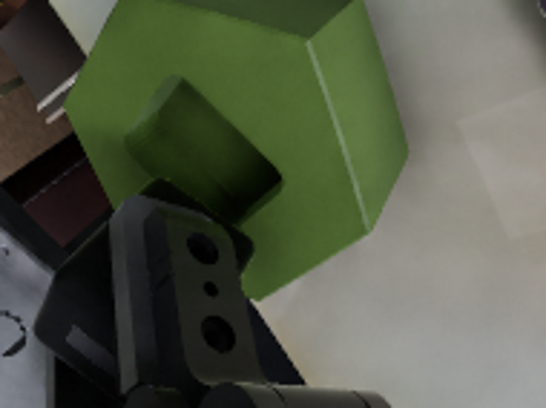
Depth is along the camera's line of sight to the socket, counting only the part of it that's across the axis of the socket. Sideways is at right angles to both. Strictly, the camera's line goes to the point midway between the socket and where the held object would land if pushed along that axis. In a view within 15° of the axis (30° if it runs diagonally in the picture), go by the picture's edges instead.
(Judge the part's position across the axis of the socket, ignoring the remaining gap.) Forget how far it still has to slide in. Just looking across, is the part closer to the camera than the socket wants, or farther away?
farther away
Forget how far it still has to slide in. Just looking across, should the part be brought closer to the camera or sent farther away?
closer
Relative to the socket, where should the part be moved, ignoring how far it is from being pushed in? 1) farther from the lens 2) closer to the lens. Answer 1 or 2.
2
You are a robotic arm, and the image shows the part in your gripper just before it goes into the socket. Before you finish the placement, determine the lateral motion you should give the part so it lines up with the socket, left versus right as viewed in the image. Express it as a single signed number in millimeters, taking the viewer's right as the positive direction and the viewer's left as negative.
-11 mm
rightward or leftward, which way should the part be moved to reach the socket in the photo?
leftward
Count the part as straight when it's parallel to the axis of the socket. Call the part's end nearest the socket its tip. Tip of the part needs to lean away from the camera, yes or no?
No
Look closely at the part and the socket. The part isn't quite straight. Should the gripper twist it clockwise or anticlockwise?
clockwise
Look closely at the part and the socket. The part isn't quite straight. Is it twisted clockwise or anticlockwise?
anticlockwise
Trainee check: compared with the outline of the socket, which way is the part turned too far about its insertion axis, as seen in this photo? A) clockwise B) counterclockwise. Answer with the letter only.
B
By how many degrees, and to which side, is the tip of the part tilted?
2.6° to the left
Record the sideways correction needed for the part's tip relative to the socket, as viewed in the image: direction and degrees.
Right, 2.6°
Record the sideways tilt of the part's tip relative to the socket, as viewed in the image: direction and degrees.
Left, 2.6°
